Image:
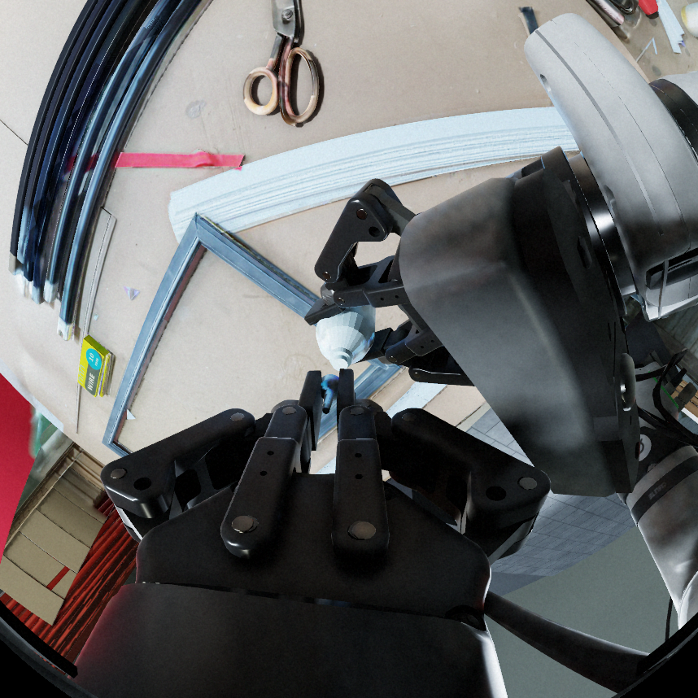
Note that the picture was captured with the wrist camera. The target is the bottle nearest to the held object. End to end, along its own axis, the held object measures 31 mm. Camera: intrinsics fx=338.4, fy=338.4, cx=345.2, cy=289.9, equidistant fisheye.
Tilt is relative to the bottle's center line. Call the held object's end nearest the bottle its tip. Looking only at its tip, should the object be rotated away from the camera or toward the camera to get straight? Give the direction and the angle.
Toward the camera, 22.0°

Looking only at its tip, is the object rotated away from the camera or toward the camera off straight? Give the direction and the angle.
Away from the camera, 22.0°

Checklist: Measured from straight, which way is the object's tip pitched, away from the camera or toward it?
The tip is pitched 22.0° away from the camera.

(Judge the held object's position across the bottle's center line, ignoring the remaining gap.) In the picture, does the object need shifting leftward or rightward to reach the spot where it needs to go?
It needs shifting rightward.

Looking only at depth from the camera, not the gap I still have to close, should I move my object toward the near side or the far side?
Toward the far side.

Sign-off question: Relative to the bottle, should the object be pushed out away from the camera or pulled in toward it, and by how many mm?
Out away from the camera, 6.4 mm

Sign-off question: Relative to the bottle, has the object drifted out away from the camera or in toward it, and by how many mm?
In toward the camera, 6.4 mm
